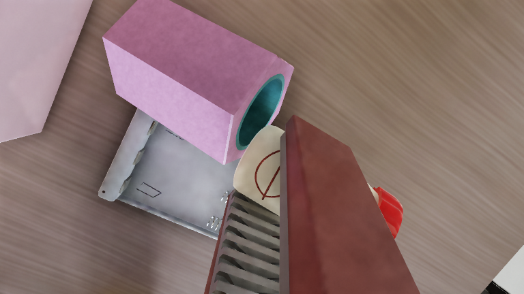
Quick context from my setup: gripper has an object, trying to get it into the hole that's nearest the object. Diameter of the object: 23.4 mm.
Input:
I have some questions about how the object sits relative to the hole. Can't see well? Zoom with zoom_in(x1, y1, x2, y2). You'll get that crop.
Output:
zoom_in(130, 50, 330, 250)
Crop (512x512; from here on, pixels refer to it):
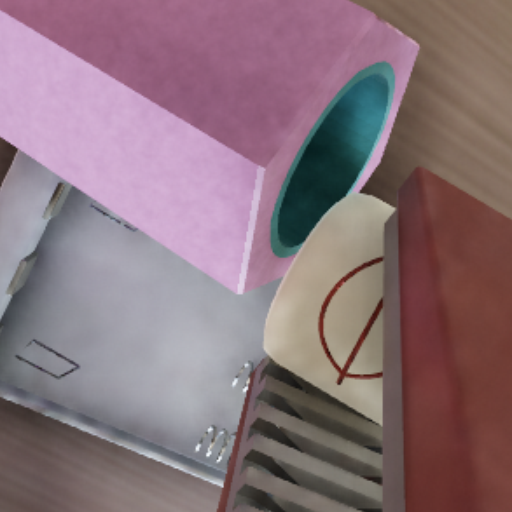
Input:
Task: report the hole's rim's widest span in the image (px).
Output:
198
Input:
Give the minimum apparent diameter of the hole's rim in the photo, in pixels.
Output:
59
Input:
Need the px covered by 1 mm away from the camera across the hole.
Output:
2.5
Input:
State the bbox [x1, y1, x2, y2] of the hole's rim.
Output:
[277, 73, 388, 247]
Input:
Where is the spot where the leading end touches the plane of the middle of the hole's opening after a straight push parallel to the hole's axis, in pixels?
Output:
(280, 251)
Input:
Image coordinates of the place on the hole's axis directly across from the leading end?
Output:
(361, 179)
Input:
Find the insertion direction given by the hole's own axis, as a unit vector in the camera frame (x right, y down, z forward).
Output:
[-0.83, -0.51, 0.23]
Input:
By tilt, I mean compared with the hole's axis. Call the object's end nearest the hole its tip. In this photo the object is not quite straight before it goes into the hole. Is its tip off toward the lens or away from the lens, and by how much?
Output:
Toward the lens, 5°
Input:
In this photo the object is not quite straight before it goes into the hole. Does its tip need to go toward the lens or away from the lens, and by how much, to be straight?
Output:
Away from the lens, 5°
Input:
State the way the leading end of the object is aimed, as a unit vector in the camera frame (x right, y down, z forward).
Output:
[-0.86, -0.48, 0.15]
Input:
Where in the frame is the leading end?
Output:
(305, 268)
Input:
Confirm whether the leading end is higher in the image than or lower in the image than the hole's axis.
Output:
lower
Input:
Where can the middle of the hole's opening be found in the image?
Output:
(335, 164)
